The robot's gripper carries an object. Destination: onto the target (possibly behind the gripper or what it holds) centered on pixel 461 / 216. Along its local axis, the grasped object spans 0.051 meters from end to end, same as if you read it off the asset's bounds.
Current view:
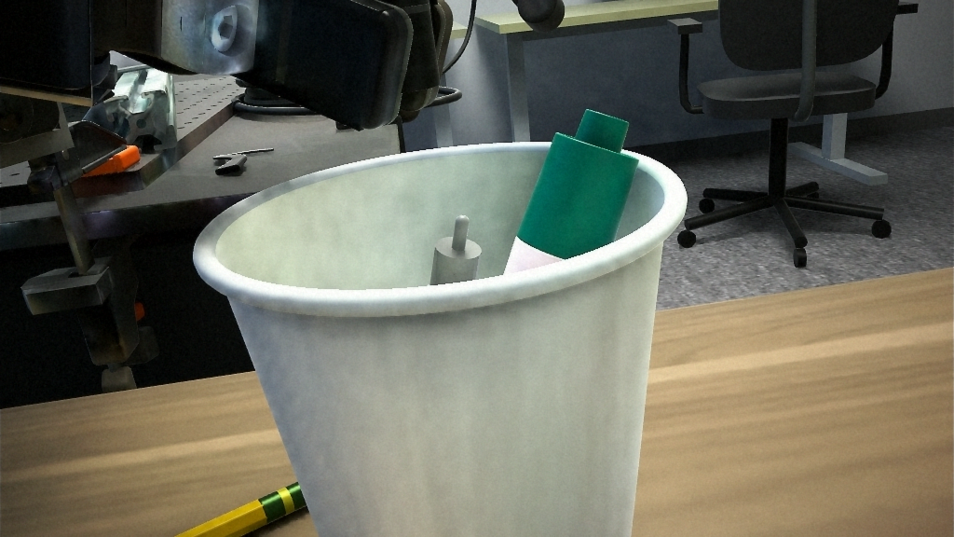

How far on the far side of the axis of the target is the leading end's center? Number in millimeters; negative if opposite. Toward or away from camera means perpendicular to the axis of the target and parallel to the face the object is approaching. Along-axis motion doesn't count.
6.8
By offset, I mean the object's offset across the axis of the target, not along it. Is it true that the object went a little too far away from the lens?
Yes
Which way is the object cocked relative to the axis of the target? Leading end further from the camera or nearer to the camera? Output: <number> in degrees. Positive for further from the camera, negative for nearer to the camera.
1
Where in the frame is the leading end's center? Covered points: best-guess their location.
(407, 87)
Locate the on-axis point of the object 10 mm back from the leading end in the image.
(399, 31)
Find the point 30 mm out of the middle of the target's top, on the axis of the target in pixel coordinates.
(443, 51)
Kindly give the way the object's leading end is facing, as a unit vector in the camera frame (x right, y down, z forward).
[0.11, 0.92, 0.37]
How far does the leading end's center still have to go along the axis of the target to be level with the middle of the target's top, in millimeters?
23.7 mm
